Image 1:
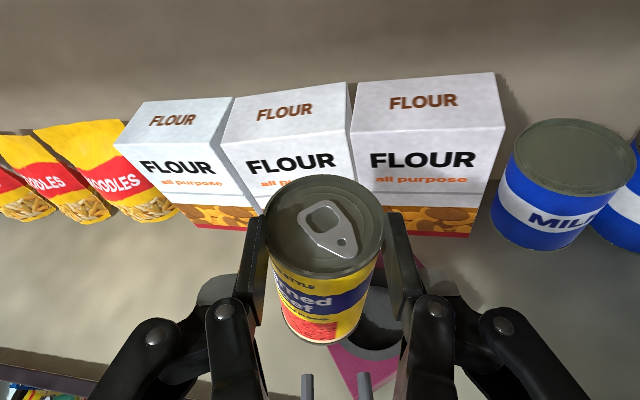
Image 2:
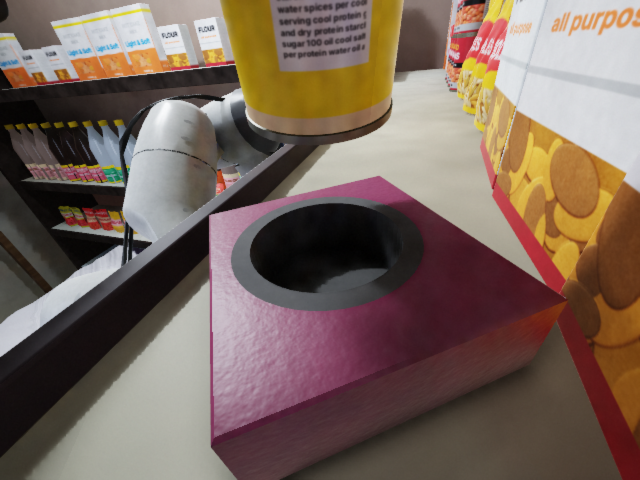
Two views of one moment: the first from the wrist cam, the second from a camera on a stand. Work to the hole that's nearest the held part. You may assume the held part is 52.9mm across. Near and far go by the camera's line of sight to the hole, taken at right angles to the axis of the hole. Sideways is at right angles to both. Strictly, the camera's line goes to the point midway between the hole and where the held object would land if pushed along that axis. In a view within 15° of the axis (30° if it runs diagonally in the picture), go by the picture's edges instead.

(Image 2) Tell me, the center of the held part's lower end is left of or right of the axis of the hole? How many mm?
2 mm right
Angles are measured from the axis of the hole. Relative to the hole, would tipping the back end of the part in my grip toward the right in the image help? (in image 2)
No
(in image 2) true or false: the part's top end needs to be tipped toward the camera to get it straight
false
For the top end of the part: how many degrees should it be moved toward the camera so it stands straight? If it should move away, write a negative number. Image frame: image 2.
-13°
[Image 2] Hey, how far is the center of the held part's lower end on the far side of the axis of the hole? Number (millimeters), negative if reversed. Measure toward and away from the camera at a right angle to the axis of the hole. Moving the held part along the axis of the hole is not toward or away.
30
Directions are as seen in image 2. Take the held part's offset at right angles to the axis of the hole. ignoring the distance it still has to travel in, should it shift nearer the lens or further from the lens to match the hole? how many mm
nearer the lens, 30 mm
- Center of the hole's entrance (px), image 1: (372, 310)
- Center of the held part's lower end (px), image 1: (322, 302)
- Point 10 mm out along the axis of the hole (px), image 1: (371, 306)
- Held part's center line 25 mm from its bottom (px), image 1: (322, 286)
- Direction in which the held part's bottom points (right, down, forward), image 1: [0.00, 0.63, 0.77]
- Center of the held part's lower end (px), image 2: (318, 109)
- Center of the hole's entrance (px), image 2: (325, 238)
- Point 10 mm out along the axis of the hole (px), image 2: (322, 213)
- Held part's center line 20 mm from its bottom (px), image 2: (314, 45)
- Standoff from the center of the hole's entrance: 37 mm
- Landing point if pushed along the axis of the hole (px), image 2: (326, 200)
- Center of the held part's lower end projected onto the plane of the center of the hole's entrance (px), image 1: (332, 318)
